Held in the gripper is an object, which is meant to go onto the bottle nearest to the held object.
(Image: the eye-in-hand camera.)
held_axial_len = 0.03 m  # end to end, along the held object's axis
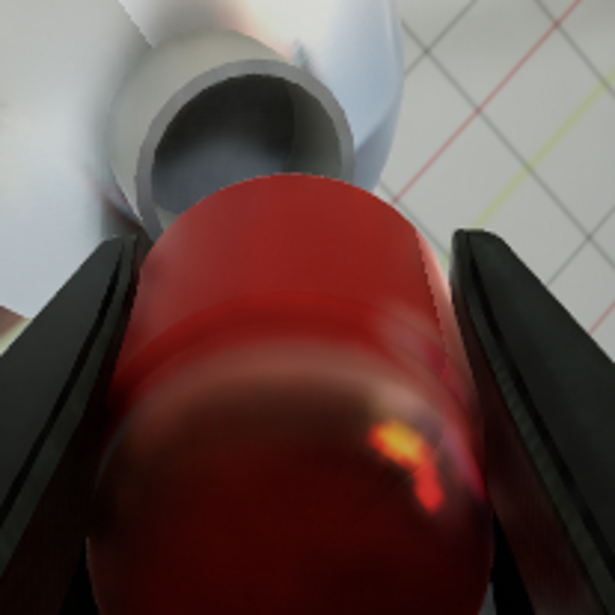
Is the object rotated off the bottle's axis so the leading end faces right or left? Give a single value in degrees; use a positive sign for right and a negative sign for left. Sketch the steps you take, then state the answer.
Leading end at (291, 318)
30 mm back along its center line: (292, 576)
If it were straight, that would be at (453, 527)
The difference has a component of 153.6 px left
At about 15.4 px/mm, that's 153.6 / 15.4 = 10.0 mm
Its back end leans asin(10.0 / 30) = 19° that way, so its leading end points right
Answer: 19
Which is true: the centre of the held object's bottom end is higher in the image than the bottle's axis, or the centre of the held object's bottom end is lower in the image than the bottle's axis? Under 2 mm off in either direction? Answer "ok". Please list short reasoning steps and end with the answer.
Leading end at (291, 318), bottle at (249, 171)
Gap along the axis ≈ 11.7 mm
Pushed straight on, it lands at (252, 266)
Its miss has a component of 95.7 px down in the image
Scale that way ≈ 9.92 px/mm
Offset = 95.7 / 9.92 = 9.6 mm
Answer: Lower
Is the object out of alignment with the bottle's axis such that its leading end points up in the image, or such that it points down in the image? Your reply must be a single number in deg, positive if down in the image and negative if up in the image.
-4
